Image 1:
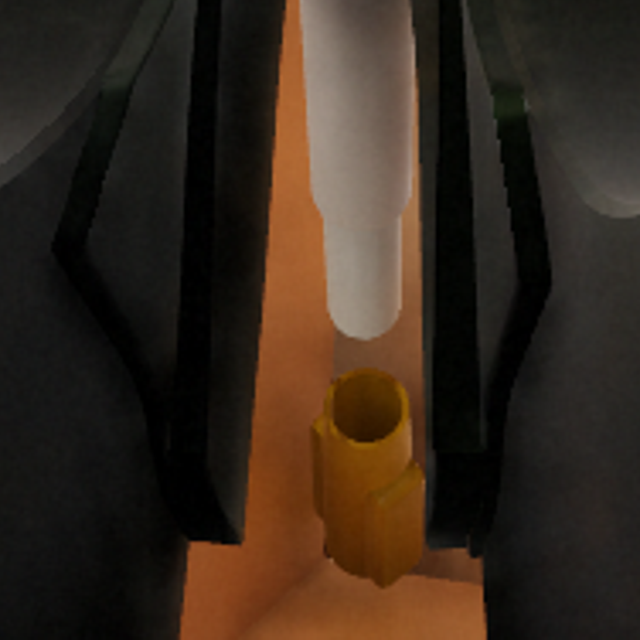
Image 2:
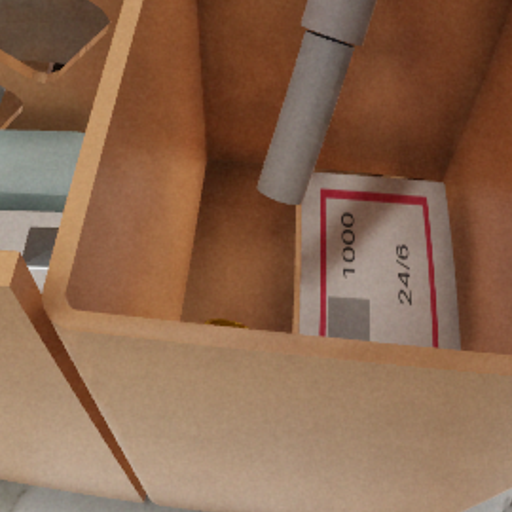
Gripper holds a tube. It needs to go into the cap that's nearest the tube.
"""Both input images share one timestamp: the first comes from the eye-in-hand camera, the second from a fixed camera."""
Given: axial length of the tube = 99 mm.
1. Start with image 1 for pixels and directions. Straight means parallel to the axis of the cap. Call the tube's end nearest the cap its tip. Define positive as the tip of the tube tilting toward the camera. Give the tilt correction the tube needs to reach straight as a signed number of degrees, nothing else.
9
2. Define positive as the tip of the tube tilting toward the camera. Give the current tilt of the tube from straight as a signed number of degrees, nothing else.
-9
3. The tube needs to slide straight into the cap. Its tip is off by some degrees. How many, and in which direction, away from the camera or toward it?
9 degrees, away from the camera.
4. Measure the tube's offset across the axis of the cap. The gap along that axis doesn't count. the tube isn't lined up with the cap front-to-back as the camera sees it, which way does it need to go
back, away from the camera
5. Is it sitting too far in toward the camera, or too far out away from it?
Too far in toward the camera
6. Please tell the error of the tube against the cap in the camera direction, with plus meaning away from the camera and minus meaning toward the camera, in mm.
-3.3 mm
